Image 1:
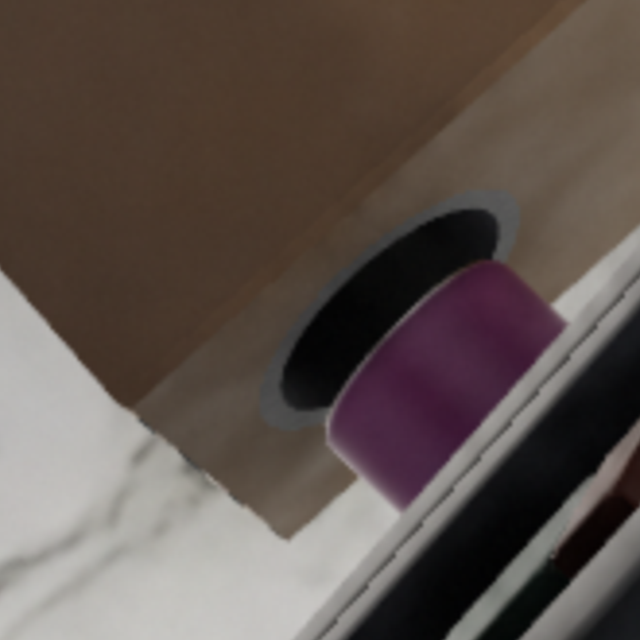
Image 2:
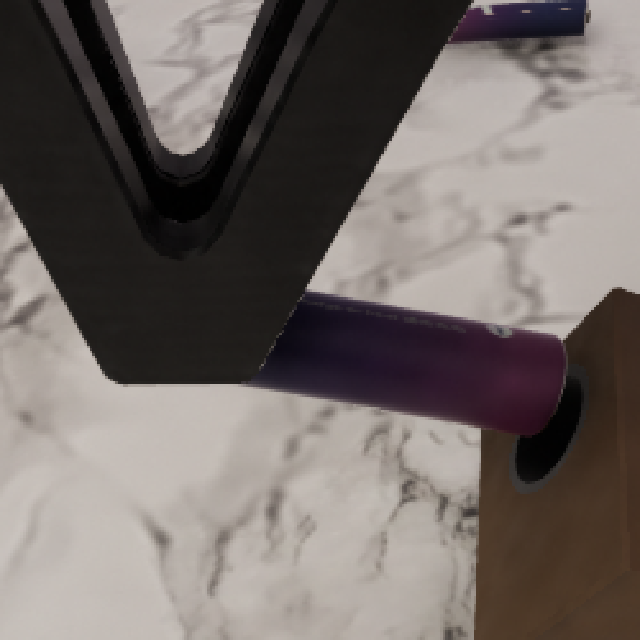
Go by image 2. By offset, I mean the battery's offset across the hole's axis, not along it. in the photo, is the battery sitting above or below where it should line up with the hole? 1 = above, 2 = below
1
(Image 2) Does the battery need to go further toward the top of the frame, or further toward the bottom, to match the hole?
Further toward the bottom
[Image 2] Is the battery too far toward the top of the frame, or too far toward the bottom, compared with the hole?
Too far toward the top
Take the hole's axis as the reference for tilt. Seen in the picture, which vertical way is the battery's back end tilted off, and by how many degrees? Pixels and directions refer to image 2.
Down, 9.2°
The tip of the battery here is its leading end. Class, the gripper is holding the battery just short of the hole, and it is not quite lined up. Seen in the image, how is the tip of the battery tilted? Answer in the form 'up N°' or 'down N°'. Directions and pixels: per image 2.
up 9.2°
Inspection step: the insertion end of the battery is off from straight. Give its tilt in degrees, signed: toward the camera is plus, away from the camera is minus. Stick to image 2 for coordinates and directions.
2.5°
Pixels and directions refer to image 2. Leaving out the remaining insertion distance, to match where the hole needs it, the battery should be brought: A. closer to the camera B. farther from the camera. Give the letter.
B
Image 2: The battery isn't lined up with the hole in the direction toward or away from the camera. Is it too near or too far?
Too near
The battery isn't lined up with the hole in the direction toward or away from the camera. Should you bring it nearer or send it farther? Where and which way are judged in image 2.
Farther
